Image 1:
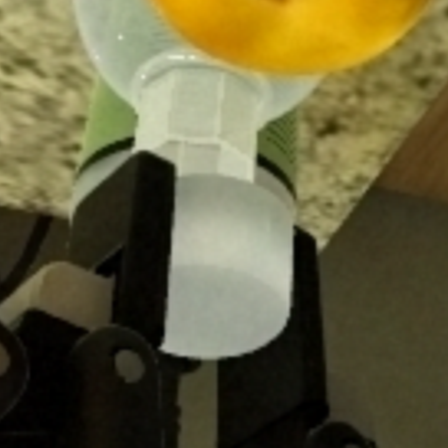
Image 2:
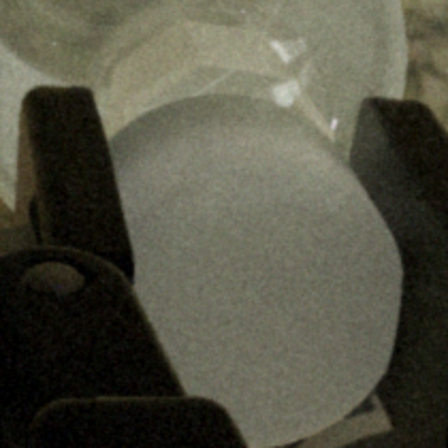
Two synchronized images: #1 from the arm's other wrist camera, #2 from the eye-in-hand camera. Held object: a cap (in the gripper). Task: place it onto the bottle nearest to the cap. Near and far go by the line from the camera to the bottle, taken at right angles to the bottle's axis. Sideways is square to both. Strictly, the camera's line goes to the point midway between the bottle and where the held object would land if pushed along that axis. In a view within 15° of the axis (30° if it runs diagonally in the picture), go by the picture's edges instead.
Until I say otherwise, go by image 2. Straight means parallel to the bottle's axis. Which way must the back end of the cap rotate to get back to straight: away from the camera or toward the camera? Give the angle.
Toward the camera, 4.8°

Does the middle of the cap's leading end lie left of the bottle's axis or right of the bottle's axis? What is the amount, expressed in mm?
Left, 3.8 mm

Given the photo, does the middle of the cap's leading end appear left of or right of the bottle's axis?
Left

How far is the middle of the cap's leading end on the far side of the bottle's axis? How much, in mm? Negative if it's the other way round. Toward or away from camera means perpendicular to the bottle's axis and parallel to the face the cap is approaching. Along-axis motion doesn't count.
2.3

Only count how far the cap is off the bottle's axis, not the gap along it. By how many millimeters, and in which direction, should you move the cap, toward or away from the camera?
2.3 mm toward the camera
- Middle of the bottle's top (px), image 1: (194, 172)
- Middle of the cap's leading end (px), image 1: (211, 226)
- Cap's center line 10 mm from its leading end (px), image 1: (206, 273)
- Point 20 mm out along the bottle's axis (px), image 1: (183, 265)
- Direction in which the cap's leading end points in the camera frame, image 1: [-0.02, -0.74, 0.68]
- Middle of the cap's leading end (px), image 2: (213, 231)
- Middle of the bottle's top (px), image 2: (222, 159)
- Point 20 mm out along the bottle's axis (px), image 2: (252, 220)
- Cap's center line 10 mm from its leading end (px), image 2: (232, 274)
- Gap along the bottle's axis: 12.6 mm
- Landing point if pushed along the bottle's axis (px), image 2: (197, 192)
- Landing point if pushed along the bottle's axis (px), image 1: (216, 168)

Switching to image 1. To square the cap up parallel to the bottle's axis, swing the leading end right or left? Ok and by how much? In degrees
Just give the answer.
0.0°
